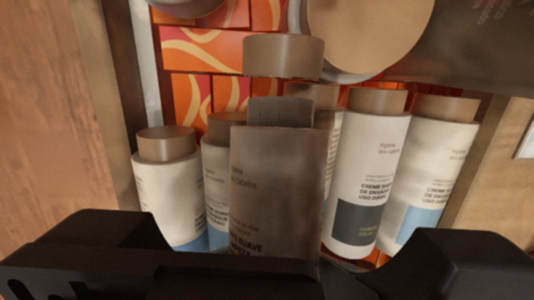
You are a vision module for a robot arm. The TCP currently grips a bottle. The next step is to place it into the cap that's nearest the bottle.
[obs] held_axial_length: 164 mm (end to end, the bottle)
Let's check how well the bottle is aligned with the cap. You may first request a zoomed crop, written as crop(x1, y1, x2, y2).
crop(160, 0, 460, 300)
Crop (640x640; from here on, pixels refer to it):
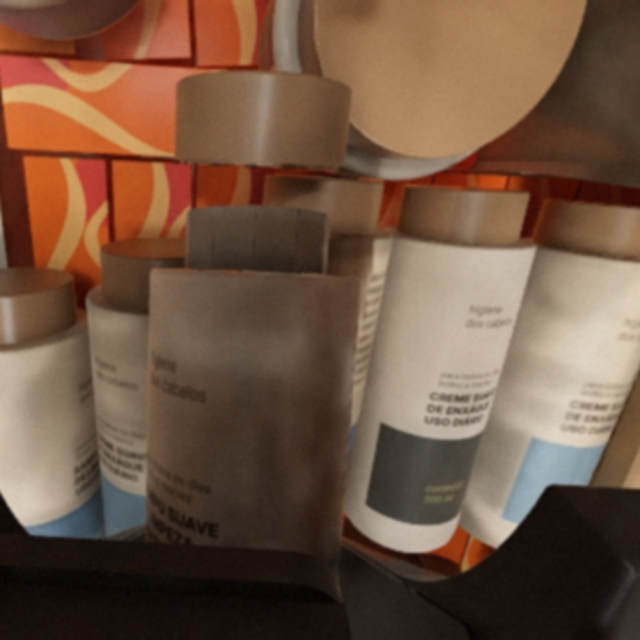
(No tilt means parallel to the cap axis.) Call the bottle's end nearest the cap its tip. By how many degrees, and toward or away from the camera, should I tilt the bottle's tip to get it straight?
12 degrees, toward the camera.
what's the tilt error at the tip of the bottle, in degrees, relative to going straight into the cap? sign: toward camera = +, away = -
-12°
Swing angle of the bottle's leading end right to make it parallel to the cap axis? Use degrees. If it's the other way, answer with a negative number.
+1
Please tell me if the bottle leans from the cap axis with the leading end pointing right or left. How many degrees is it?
1° left
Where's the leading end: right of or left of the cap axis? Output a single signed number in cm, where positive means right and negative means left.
+0.06
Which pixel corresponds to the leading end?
(257,215)
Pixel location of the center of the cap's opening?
(258,166)
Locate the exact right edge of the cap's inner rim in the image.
(334,169)
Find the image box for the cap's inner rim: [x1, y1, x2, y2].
[184, 162, 334, 169]
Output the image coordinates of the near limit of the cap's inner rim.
(258,165)
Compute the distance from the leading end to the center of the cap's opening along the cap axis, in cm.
1.30
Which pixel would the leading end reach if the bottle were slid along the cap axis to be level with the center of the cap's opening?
(260,166)
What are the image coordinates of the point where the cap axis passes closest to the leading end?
(255,214)
